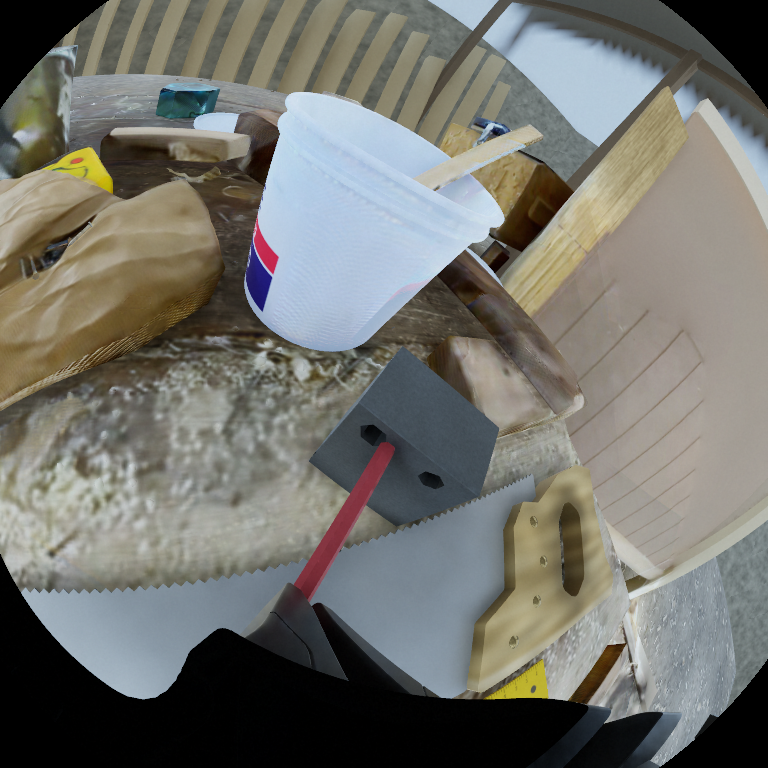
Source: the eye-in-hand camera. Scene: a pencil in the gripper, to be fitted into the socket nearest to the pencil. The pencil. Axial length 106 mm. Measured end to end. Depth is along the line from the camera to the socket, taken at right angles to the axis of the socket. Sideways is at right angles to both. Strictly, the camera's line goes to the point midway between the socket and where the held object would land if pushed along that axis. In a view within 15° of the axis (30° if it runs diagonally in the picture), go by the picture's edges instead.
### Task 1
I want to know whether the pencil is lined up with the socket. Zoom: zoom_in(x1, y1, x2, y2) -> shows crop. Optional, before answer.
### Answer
zoom_in(350, 400, 470, 520)
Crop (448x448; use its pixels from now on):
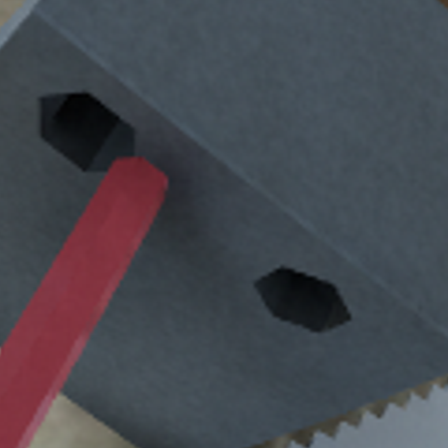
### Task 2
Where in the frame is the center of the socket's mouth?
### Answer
[86, 133]
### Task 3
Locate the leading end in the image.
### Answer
[140, 178]
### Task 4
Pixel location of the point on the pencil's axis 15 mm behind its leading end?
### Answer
[73, 295]
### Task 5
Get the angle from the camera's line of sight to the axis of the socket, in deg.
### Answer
55
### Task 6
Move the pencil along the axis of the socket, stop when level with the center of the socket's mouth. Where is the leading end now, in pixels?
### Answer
[146, 167]
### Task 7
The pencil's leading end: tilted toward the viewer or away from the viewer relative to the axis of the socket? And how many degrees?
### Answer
5 degrees away
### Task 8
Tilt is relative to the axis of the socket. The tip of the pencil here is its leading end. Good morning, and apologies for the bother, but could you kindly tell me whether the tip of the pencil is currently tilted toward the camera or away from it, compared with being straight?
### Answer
Away
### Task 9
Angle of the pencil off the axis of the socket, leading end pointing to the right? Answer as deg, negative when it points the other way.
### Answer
-1
